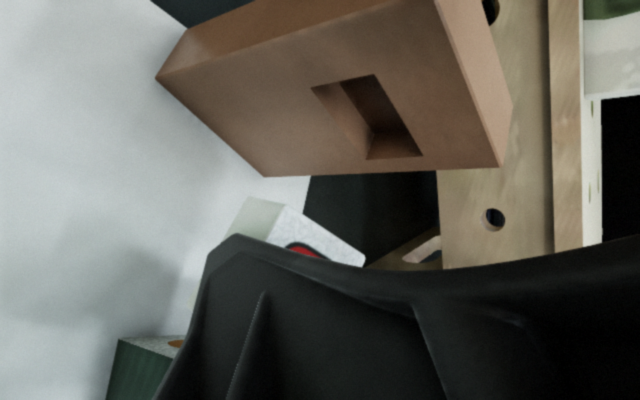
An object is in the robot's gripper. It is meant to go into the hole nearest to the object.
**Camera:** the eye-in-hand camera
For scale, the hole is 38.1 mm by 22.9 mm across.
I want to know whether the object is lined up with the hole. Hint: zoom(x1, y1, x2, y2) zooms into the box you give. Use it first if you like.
zoom(200, 0, 470, 270)
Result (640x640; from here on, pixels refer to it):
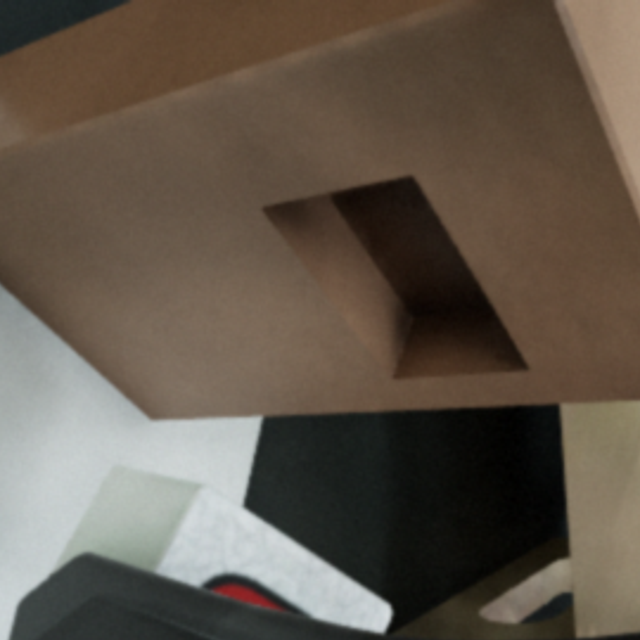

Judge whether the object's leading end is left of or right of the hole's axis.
Left

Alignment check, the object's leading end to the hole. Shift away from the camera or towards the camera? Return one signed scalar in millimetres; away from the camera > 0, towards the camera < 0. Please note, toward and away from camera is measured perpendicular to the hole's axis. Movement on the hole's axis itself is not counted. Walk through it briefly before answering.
Leading end at [257, 535], hole at [401, 292]
Gap along the axis ≈ 35.8 mm
Pushed straight in, it lands at [338, 317]
Its miss has a component of 43.8 px away from the camera
Scale that way ≈ 4.16 px/mm
Offset = 43.8 / 4.16 = 10.5 mm
Answer: -10.5

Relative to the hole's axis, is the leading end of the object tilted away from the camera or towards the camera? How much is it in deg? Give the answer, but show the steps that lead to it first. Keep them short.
If it were straight, the object would be seen about 70° from end-on
It's seen about 82° from end-on
Its rear end leans 82 - 70 = 12° away from the camera, so its leading end points towards the camera
Answer: 12 degrees towards

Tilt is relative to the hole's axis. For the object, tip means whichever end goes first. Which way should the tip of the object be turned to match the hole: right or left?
Left

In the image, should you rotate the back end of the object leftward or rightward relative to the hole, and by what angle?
Rightward, 7°

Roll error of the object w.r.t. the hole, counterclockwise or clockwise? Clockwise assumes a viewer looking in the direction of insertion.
Counterclockwise
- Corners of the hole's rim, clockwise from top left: [258, 207], [414, 174], [530, 370], [391, 379]
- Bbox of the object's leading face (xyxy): [113, 459, 396, 608]
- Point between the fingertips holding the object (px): [168, 637]
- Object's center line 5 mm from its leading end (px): [240, 569]
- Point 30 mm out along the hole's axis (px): [335, 484]
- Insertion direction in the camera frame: [0.32, -0.86, 0.41]
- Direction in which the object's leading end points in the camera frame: [0.44, -0.87, 0.21]
